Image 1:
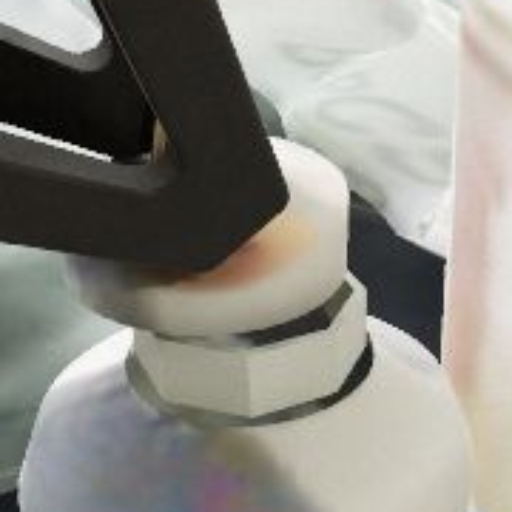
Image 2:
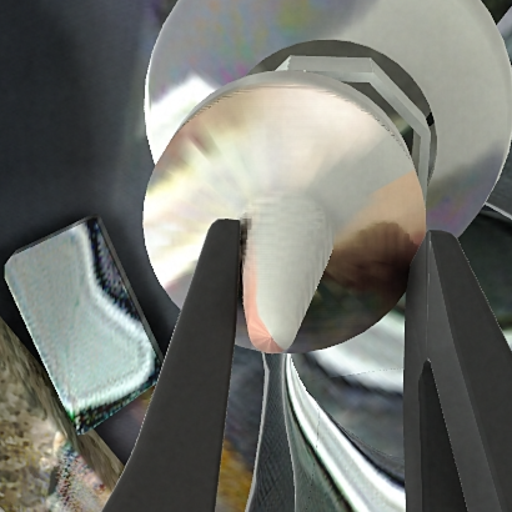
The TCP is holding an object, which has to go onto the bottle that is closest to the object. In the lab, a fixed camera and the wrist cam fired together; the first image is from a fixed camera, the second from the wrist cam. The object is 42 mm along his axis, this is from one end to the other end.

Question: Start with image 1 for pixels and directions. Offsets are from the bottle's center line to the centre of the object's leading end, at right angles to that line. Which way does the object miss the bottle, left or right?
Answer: left
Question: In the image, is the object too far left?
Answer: Yes
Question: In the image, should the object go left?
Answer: No
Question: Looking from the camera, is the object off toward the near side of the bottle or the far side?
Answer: Far side
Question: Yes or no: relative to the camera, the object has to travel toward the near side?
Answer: Yes
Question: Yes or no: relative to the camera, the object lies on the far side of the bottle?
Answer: Yes
